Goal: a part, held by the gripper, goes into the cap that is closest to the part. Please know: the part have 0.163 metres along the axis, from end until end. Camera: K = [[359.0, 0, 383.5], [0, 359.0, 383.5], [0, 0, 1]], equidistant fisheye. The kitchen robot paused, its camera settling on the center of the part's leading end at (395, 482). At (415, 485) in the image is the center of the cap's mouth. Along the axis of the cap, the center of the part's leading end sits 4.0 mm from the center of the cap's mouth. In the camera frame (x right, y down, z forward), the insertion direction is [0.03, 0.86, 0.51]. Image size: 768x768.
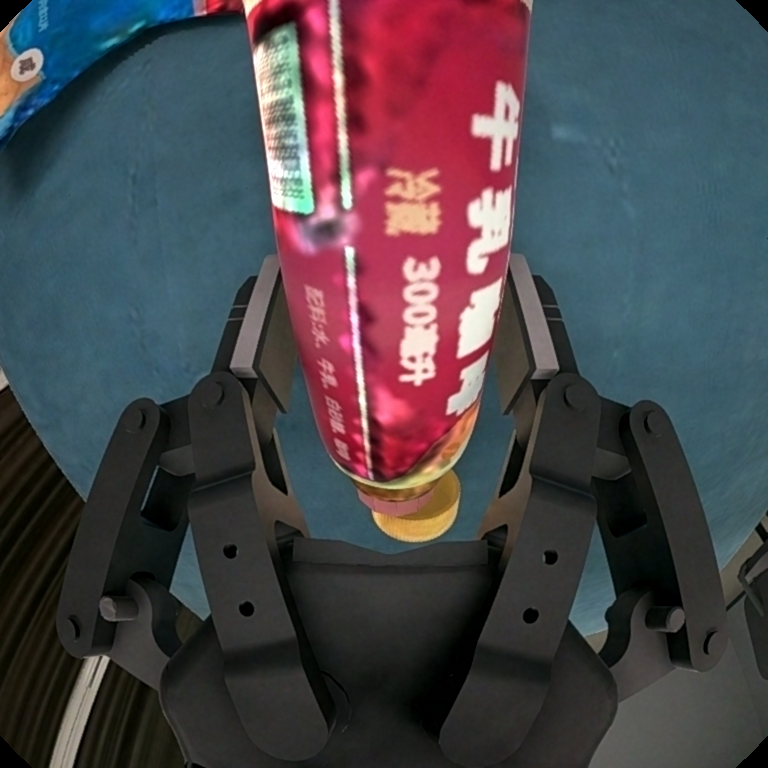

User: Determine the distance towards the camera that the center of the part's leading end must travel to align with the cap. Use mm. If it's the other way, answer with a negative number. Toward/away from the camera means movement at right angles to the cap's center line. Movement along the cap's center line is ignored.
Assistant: -2.1
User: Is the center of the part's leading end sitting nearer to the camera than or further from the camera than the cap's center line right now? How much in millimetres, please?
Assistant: nearer, 2.1 mm
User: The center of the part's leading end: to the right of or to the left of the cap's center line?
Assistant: left
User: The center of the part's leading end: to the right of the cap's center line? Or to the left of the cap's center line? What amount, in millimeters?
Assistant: left, 8.3 mm
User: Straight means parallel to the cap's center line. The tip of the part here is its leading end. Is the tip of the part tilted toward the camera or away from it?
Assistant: away
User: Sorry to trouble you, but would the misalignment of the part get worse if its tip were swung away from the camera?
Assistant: Yes
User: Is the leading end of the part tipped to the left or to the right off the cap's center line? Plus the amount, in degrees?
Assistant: left, 1°
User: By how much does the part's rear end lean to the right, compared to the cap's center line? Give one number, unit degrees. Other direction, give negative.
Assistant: +1
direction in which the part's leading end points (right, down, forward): [0.03, 0.75, 0.66]
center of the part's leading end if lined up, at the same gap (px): (415, 478)
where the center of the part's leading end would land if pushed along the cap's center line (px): (395, 488)
